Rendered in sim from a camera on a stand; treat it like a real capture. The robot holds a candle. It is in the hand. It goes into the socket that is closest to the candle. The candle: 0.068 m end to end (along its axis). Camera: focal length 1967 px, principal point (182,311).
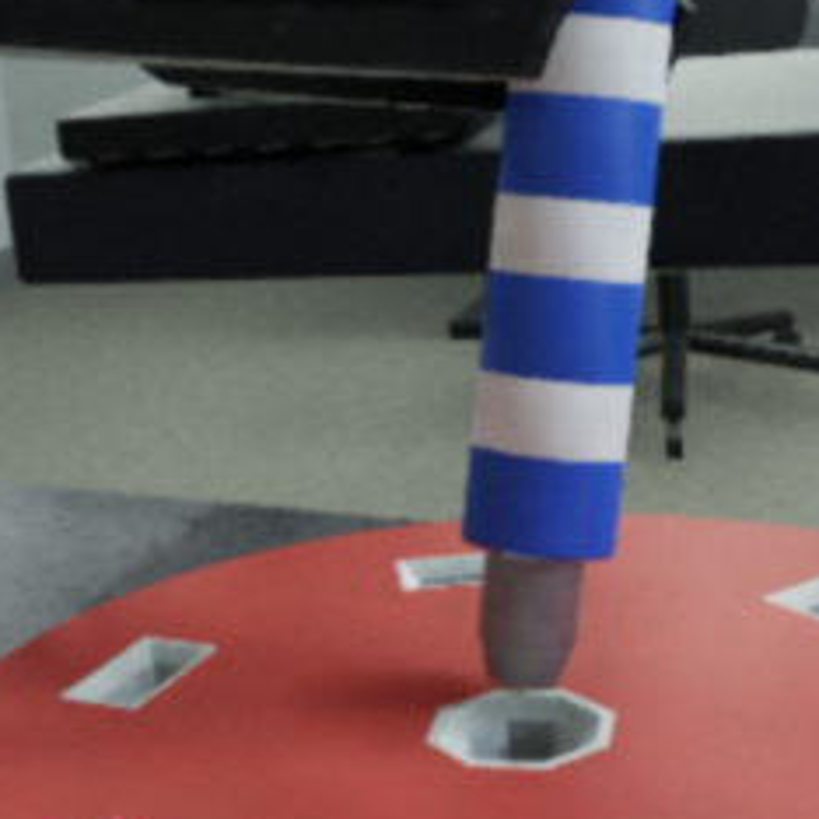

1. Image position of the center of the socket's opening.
(520,727)
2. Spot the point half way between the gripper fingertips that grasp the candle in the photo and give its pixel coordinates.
(599,58)
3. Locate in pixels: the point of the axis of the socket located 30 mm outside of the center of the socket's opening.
(491,358)
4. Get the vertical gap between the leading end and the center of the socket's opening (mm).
1.7 mm
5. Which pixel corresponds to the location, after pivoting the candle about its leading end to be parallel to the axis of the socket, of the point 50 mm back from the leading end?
(473,64)
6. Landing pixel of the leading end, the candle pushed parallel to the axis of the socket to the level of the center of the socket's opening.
(523,701)
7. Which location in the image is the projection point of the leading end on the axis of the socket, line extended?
(519,708)
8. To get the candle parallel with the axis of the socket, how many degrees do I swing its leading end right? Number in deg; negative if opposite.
10
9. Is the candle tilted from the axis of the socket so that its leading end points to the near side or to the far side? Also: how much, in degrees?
Near side, 10°
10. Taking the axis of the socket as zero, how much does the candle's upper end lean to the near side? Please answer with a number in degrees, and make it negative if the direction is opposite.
-10
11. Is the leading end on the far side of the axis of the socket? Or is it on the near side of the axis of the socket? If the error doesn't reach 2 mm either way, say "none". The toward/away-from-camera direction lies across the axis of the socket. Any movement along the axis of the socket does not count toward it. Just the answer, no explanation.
Far side
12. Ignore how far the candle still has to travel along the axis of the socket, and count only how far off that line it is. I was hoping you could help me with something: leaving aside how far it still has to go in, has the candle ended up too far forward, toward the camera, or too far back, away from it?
back
